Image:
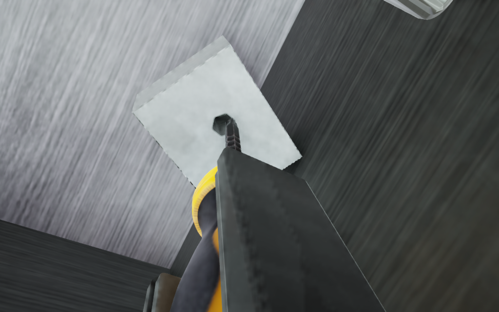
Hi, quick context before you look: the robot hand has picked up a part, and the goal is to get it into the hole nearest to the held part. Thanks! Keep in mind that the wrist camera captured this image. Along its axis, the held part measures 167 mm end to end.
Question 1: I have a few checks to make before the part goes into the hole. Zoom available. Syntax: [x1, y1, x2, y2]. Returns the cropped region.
[170, 50, 270, 150]
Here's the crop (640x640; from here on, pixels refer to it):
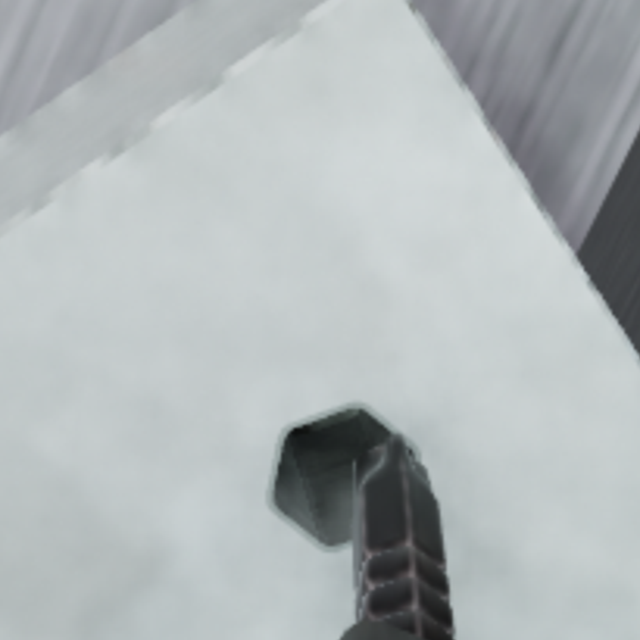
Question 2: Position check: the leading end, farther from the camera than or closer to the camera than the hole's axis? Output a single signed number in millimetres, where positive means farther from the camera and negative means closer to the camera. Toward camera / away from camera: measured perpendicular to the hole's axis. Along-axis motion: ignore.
-6
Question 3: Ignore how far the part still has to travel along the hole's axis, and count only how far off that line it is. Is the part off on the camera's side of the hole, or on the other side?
the camera's side
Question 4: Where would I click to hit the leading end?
(389, 447)
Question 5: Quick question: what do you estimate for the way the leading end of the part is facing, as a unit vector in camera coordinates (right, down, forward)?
[-0.07, -0.41, 0.91]
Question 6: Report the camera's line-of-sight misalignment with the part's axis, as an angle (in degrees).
19
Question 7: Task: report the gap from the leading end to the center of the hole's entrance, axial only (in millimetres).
14
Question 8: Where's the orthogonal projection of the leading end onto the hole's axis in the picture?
(365, 540)
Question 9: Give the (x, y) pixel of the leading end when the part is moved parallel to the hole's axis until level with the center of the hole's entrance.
(366, 389)
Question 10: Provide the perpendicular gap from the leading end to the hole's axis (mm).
7
